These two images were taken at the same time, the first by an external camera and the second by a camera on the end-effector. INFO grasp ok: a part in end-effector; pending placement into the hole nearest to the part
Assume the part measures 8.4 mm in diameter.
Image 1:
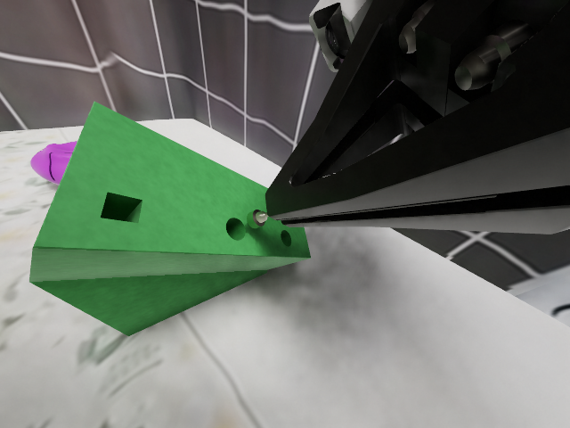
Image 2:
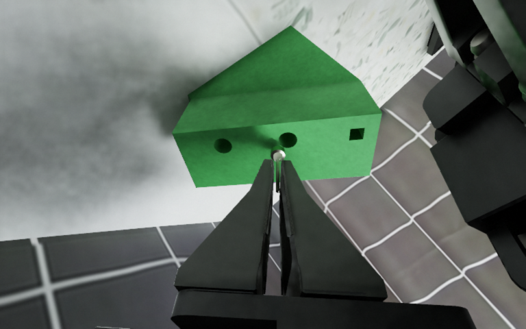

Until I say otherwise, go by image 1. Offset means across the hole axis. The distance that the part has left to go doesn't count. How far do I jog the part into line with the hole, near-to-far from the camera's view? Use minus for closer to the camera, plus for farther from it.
-7.2 mm

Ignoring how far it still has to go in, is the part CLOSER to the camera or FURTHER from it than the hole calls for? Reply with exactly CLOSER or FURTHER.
FURTHER

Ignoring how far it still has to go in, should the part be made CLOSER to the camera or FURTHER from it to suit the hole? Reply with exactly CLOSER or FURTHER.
CLOSER
